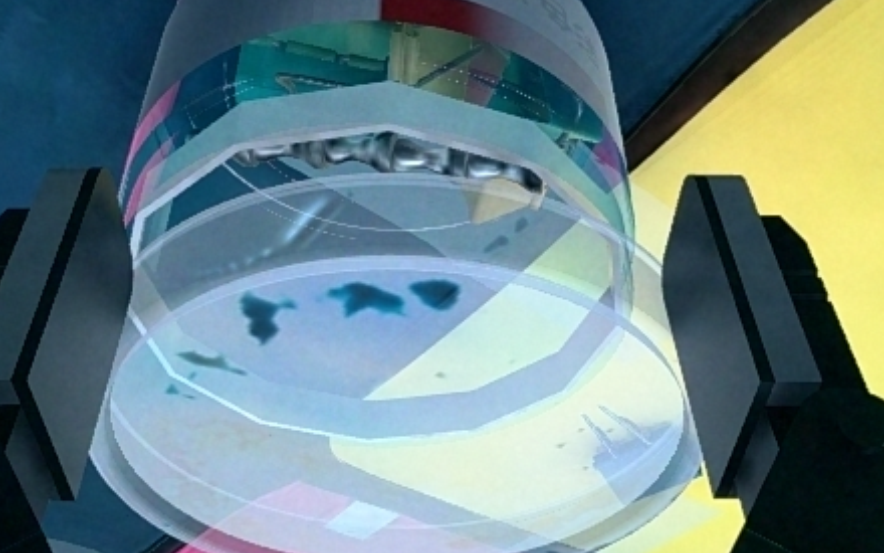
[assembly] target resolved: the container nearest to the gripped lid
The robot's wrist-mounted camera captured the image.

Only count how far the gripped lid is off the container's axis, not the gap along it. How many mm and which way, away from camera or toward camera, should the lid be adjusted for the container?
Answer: 4.8 mm away from the camera.
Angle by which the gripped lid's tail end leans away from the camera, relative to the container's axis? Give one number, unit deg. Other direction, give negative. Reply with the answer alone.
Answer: -1
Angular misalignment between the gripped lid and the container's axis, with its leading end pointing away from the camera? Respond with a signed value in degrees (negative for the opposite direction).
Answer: 1
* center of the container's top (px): (378, 313)
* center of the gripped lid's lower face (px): (401, 390)
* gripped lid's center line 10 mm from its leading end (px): (399, 440)
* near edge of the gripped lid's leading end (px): (412, 171)
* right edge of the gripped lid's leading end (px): (693, 398)
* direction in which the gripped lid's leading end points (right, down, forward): [-0.01, -0.75, 0.66]
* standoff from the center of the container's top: 20.2 mm
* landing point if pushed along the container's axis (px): (403, 298)
